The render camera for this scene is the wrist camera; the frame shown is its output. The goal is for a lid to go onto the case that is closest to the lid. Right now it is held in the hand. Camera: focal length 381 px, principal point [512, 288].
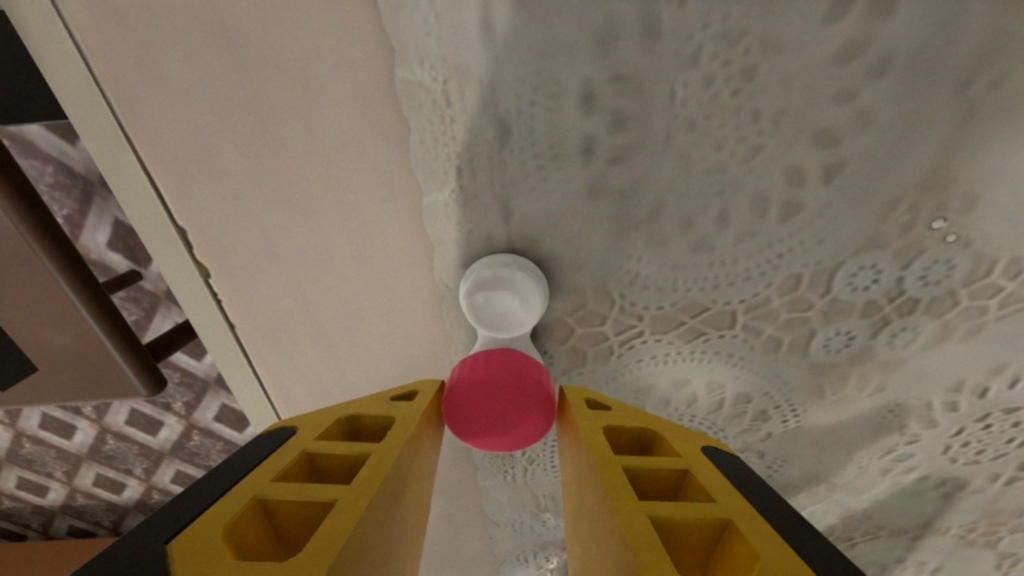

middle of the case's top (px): [503, 305]
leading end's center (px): [500, 391]
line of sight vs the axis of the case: 31°
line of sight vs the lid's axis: 43°
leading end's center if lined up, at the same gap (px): [499, 367]
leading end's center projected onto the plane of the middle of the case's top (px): [504, 326]
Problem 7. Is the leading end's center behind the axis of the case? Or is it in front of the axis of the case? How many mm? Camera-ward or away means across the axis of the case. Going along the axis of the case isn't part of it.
8.1 mm behind
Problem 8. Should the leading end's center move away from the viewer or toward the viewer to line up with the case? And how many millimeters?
8.1 mm toward
